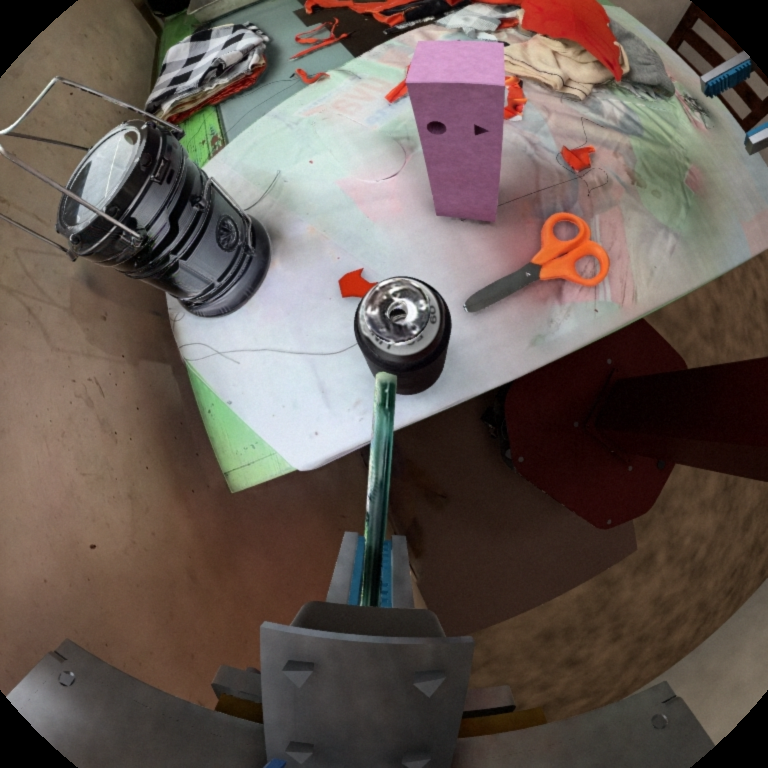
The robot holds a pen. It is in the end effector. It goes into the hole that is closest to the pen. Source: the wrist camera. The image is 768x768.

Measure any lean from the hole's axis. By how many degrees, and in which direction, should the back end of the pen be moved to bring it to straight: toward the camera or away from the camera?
4°, away from the camera
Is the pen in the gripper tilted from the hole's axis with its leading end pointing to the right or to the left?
Left
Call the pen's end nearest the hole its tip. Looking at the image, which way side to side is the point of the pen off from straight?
Left
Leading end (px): [386, 373]
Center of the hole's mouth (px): [436, 128]
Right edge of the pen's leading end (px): [397, 374]
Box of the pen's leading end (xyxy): [375, 371, 397, 374]
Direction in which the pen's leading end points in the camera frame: [0.07, -0.99, 0.11]
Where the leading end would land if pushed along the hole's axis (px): [432, 129]
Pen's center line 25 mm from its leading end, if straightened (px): [375, 433]
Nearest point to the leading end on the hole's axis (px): [391, 373]
